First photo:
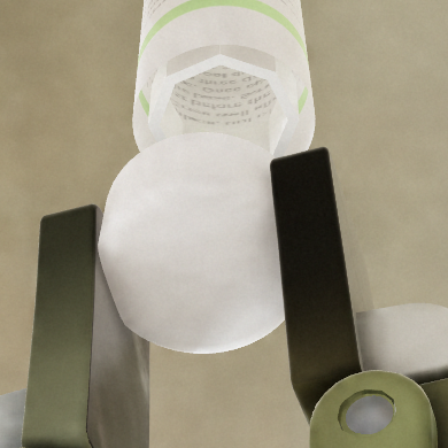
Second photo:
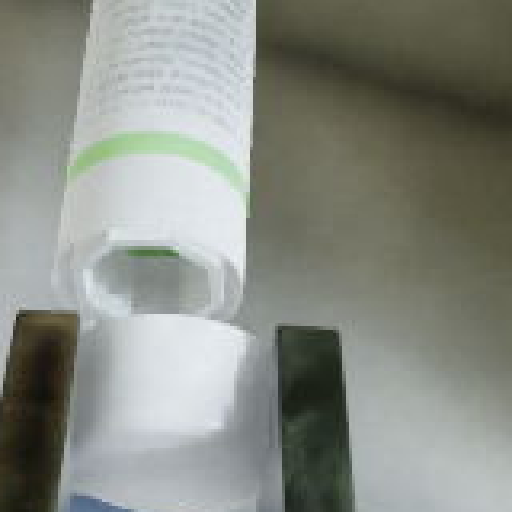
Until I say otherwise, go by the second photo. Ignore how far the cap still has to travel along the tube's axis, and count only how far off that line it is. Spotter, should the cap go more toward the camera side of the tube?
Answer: No

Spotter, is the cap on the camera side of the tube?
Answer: Yes

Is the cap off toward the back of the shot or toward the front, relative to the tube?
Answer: Toward the front

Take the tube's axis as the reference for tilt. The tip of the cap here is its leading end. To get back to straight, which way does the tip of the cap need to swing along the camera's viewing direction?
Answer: Away from the camera

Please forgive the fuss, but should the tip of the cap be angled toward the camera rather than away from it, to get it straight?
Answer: No

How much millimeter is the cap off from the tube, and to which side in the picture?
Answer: 3.8 mm to the right

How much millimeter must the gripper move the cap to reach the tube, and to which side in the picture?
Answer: 3.8 mm to the left

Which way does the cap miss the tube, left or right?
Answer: right
